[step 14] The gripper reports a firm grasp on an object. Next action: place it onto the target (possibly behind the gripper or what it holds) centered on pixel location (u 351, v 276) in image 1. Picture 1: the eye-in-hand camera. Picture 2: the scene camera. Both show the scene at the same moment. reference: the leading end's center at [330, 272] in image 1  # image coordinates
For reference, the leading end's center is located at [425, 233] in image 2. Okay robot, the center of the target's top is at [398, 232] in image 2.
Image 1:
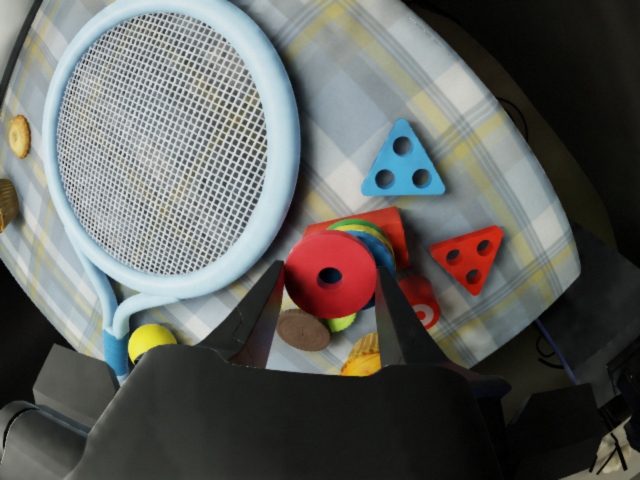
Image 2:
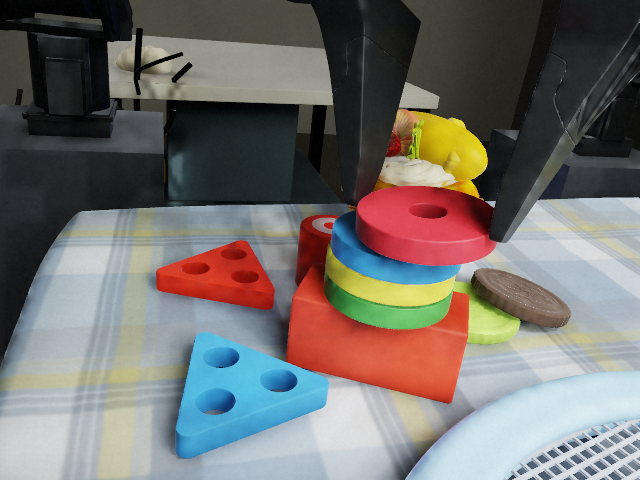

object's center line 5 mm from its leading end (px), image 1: [330, 276]
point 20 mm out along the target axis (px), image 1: [349, 298]
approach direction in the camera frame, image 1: [0.12, -0.39, 0.91]
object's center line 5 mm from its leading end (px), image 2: [426, 218]
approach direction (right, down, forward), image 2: [-0.11, 0.91, 0.41]
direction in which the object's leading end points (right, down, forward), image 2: [-0.02, 0.90, 0.44]
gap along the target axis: 4.0 mm
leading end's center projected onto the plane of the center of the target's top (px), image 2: [422, 244]
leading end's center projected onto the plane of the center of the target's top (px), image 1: [331, 268]
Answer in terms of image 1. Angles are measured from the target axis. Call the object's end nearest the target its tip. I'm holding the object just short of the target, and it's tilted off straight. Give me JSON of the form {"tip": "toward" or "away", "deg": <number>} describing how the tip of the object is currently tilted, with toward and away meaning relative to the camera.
{"tip": "away", "deg": 5}
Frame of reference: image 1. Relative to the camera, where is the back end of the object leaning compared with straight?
Toward the camera
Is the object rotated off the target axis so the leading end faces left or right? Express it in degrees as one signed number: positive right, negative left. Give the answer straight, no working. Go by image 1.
-3
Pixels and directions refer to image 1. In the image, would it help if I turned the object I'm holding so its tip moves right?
Yes
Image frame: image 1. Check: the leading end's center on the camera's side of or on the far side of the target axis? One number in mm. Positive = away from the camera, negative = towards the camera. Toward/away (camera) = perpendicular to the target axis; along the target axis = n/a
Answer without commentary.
-3.1
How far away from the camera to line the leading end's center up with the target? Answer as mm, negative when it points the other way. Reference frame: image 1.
3.1
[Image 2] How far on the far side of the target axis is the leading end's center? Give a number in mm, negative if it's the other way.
-6.8
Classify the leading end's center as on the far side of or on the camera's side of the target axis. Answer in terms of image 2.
camera's side
